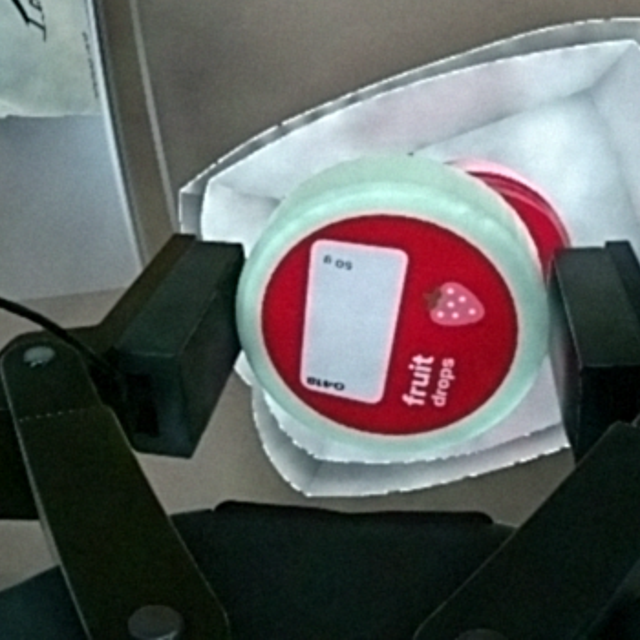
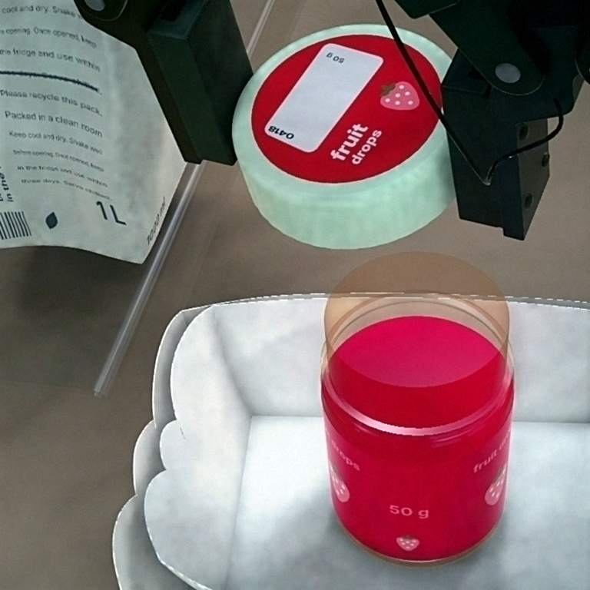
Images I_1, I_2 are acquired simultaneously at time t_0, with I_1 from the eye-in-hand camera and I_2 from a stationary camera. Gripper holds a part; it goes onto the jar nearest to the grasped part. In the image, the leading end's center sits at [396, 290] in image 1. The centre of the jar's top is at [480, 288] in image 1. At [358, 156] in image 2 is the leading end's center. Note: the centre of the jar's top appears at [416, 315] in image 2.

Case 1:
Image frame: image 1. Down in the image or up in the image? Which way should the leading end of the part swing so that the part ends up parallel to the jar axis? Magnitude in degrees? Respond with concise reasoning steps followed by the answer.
Leading end at [396, 290]
10 mm back along its center line: [393, 313]
If it were straight, that would be at [394, 301]
The difference has a component of 11.7 px down in the image
At about 5.27 px/mm, that's 11.7 / 5.27 = 2.2 mm
Its tail end leans asin(2.2 / 10) = 13° that way, so its leading end points up in the image
Answer: down, 13°
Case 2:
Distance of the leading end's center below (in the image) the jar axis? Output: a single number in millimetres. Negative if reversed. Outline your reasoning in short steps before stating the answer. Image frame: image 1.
Leading end at [396, 290], jar at [480, 288]
Gap along the axis ≈ 40.6 mm
Pushed straight on, it lands at [403, 253]
Its miss has a component of 35.0 px up in the image
Scale that way ≈ 4.05 px/mm
Offset = 35.0 / 4.05 = 8.6 mm
Answer: -8.6
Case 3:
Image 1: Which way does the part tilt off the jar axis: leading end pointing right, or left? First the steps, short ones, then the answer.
Leading end at [396, 290]
10 mm back along its center line: [393, 313]
If it were straight, that would be at [394, 301]
The difference has a component of 1.9 px left
At about 5.6 px/mm, that's 1.9 / 5.6 = 0.3 mm
Its tail end leans asin(0.3 / 10) = 2° that way, so its leading end points right
Answer: right
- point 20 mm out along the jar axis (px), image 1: [486, 307]
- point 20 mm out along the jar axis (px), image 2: [416, 259]
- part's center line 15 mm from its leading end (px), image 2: [348, 115]
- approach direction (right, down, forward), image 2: [0.07, 0.69, 0.72]
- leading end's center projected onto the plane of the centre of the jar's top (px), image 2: [363, 274]
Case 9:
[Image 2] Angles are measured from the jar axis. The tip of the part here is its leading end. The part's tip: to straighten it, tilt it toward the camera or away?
Toward, by 11°.
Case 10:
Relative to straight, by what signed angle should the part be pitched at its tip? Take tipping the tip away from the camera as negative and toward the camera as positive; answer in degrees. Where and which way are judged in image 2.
+11°
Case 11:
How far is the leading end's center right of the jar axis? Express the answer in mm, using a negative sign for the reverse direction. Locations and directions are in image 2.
-13.4
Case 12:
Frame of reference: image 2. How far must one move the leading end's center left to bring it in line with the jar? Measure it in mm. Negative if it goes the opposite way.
-13.4
